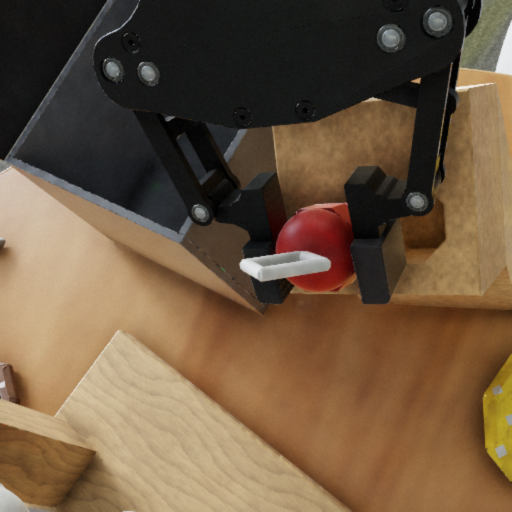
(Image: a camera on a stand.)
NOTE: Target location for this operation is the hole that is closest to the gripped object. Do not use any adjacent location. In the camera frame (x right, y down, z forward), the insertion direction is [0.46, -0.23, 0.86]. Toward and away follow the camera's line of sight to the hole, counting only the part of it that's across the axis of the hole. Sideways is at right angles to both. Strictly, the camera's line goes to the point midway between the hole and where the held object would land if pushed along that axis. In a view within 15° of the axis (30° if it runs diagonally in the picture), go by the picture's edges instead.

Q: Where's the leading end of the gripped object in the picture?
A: (334, 243)

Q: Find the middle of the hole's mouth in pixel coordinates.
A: (402, 222)

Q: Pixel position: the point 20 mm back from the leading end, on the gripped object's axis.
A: (307, 254)

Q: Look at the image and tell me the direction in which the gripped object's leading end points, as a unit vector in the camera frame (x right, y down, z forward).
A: [0.43, -0.16, 0.89]

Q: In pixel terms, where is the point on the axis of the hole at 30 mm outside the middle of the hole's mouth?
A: (365, 246)

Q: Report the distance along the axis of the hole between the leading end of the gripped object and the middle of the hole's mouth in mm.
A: 7.5 mm

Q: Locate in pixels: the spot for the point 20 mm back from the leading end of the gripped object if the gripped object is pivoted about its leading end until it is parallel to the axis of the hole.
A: (305, 259)

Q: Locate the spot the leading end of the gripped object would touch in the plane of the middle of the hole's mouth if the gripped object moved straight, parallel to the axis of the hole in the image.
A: (344, 237)

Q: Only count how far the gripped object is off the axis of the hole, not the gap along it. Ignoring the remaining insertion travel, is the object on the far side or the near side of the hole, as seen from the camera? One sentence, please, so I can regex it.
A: It is on the far side.

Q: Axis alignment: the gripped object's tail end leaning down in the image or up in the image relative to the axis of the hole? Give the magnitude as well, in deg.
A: 2° up

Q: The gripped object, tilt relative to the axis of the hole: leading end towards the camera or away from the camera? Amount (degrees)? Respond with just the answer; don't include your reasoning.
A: 4° away

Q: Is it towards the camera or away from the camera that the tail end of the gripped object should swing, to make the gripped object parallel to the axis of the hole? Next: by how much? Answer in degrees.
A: 4° away
